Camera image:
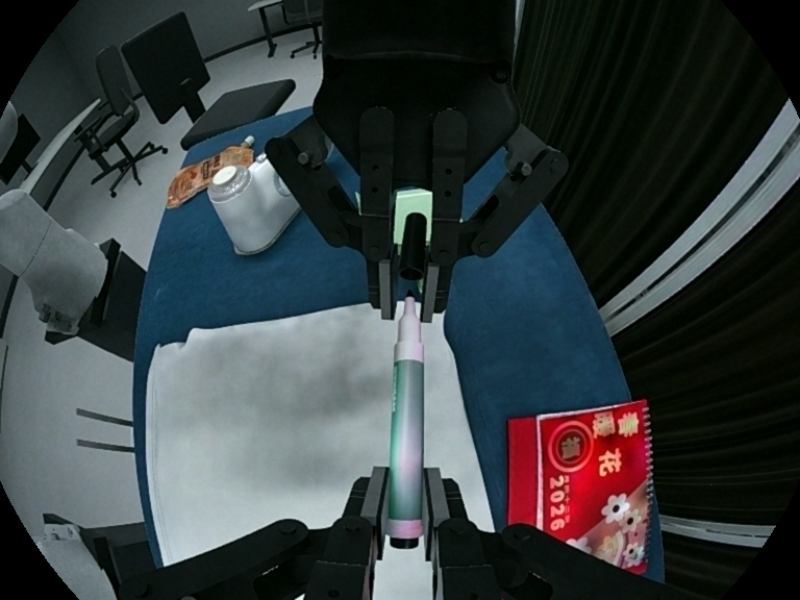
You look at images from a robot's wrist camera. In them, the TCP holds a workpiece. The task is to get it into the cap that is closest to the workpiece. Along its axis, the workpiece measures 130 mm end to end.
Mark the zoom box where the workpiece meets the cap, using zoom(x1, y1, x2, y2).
zoom(370, 250, 480, 360)
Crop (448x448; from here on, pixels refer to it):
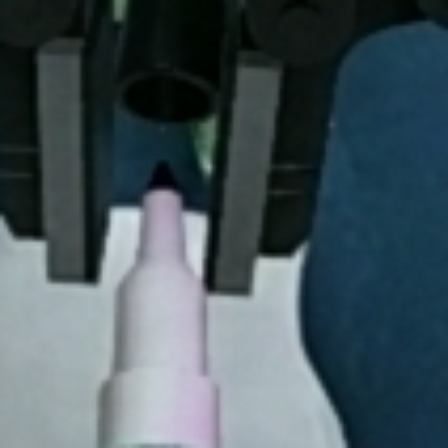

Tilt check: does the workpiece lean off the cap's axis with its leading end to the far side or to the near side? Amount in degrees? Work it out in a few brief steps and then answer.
Leading end at [162, 164]
30 mm back along its center line: [159, 362]
If it were straight, that would be at [141, 371]
The difference has a component of 9.1 px to the near side
At about 2.59 px/mm, that's 9.1 / 2.59 = 3.5 mm
Its back end leans asin(3.5 / 30) = 7° that way, so its leading end points to the far side
Answer: far side, 7°

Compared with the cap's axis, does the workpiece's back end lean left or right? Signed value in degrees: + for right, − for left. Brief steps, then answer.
Leading end at [162, 164]
30 mm back along its center line: [159, 362]
If it were straight, that would be at [141, 371]
The difference has a component of 16.8 px right
At about 7.97 px/mm, that's 16.8 / 7.97 = 2.1 mm
Its back end leans asin(2.1 / 30) = 4° that way, so its leading end points left
Answer: 4
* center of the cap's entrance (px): [166, 100]
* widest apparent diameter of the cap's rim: 87 px
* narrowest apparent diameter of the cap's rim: 45 px
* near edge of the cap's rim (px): [169, 76]
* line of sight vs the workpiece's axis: 55°
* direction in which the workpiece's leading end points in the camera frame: [0.03, -0.84, 0.55]
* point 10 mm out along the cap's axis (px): [160, 162]
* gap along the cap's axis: 10.5 mm
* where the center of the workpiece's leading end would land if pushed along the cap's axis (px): [169, 99]
